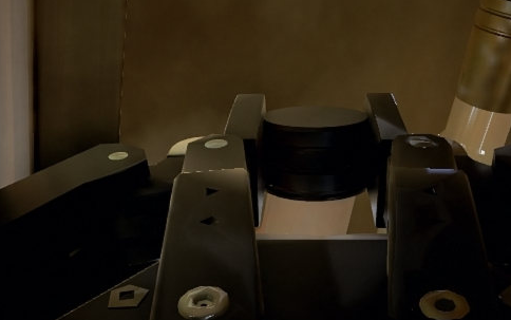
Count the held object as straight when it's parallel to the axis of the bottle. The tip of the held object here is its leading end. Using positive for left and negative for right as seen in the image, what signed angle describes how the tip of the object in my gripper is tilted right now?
-12°
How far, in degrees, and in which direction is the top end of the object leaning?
12° to the left
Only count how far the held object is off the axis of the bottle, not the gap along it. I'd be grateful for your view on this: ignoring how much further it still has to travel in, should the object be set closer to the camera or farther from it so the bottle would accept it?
farther
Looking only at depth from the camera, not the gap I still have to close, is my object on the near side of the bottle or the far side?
It's on the near side.
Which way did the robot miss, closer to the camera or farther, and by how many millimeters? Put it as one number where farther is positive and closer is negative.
-7 mm
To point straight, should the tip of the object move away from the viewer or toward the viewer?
away
